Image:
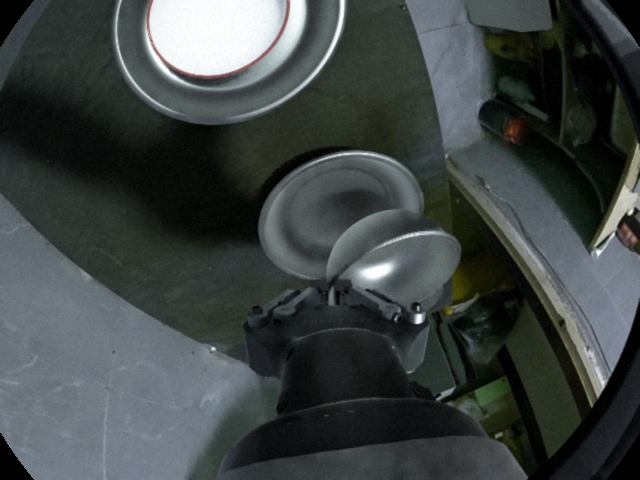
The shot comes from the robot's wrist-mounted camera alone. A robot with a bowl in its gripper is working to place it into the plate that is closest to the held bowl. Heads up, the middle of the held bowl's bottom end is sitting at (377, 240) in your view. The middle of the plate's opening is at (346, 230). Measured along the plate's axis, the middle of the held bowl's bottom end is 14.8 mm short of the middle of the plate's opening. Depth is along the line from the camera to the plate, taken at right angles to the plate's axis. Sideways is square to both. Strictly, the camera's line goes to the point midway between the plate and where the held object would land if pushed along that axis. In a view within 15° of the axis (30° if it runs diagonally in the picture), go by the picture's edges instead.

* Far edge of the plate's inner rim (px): (365, 273)
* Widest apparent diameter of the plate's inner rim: 158 px
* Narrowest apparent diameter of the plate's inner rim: 116 px
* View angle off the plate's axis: 45°
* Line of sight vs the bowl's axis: 53°
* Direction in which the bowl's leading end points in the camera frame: [-0.19, -0.72, 0.66]
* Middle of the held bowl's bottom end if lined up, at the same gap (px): (349, 241)
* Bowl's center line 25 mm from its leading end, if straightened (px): (386, 260)
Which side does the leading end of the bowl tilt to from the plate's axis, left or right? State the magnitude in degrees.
1° left
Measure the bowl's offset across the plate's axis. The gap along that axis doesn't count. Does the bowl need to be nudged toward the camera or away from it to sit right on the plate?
Toward it
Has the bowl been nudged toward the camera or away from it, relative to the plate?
Away from it
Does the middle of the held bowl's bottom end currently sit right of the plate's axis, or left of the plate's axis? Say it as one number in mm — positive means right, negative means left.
+25.2
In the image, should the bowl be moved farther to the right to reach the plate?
No
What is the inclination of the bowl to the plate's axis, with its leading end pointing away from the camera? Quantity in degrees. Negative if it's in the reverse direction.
-3
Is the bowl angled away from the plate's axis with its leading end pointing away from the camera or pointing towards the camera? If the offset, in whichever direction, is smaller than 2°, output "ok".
Towards
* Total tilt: 4°
